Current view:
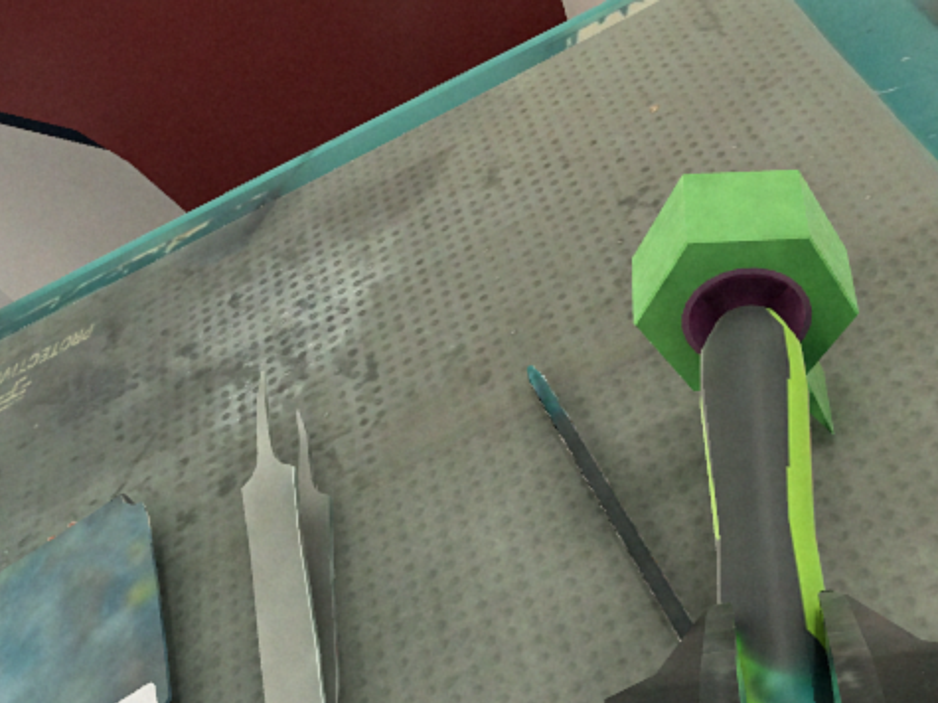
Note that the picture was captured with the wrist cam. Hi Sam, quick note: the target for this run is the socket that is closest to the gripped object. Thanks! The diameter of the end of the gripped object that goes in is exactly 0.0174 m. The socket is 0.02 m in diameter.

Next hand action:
It's lined up and straight, so slide it straight in.
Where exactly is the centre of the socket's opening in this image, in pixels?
[746, 320]
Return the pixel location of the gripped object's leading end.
[748, 327]
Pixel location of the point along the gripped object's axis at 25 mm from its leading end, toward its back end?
[758, 440]
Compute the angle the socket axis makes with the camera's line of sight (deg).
42
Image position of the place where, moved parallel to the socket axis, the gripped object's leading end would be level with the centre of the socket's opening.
[747, 319]
